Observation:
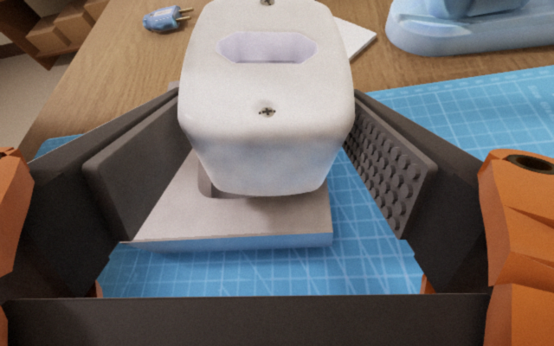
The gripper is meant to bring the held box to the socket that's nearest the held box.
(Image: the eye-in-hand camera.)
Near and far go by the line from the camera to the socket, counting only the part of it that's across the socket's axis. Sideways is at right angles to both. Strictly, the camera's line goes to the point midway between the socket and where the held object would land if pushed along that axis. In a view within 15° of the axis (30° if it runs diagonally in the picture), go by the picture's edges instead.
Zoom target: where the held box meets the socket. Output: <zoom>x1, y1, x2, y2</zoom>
<zoom>130, 0, 450, 320</zoom>
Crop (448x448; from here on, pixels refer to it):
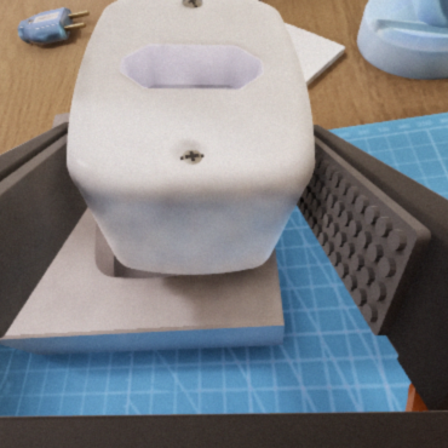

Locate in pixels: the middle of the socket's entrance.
[166, 189]

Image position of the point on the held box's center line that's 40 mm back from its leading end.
[192, 90]

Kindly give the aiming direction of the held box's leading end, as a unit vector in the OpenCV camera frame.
[-0.03, 0.49, 0.87]

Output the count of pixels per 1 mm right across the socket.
2.3

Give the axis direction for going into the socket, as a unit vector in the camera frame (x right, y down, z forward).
[0.19, 0.47, 0.86]

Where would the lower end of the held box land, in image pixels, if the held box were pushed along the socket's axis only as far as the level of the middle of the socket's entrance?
[199, 198]

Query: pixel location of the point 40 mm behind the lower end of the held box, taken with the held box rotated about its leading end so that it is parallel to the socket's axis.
[162, 93]

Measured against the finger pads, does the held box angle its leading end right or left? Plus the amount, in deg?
left, 0.2 degrees

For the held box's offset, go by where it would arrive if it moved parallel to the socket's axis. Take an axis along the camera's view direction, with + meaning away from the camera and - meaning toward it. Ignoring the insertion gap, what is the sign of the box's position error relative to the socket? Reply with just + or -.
-

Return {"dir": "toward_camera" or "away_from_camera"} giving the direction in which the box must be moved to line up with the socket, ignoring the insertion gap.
{"dir": "away_from_camera"}

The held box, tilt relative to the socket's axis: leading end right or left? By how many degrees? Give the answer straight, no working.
left, 11.9 degrees

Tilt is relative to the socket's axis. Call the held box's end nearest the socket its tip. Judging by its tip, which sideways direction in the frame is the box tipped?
Left

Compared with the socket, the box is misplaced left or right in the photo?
Right

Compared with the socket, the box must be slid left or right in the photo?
Left
